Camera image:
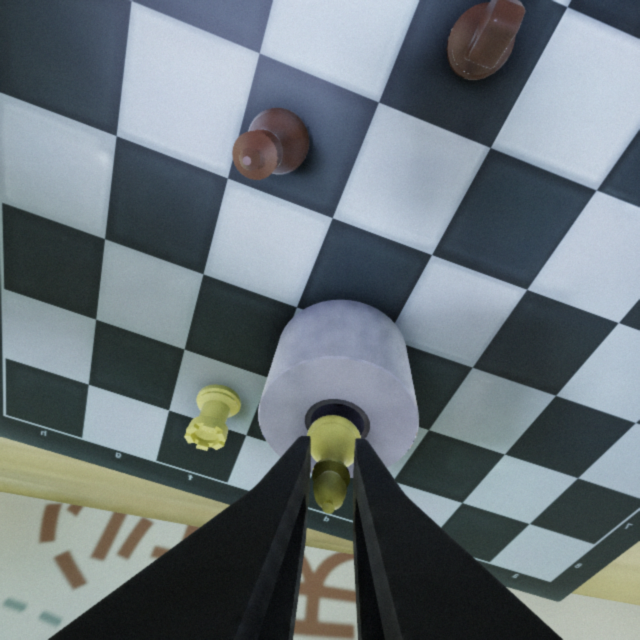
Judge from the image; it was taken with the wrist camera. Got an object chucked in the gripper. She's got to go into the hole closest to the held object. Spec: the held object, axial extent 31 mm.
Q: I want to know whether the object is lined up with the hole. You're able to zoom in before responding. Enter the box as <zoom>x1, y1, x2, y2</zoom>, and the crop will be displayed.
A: <zoom>210, 400, 420, 610</zoom>
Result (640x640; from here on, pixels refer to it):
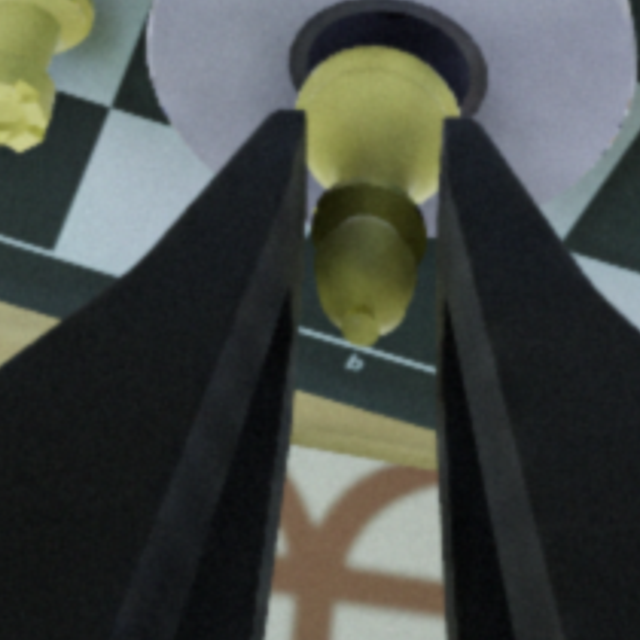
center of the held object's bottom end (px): (378, 119)
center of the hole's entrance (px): (387, 73)
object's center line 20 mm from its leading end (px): (374, 233)
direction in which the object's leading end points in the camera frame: [0.05, -0.20, 0.98]
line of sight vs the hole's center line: 43 deg
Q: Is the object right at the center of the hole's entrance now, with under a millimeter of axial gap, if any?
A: no
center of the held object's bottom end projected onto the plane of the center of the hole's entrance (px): (381, 71)
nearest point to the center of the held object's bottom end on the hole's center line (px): (384, 121)
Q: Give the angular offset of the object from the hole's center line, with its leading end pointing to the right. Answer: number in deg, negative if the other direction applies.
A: -1
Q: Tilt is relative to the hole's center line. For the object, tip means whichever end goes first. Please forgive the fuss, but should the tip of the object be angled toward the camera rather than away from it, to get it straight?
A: Yes
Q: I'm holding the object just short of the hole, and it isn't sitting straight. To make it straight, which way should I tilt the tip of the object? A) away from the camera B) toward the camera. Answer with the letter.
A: B
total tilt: 18 deg
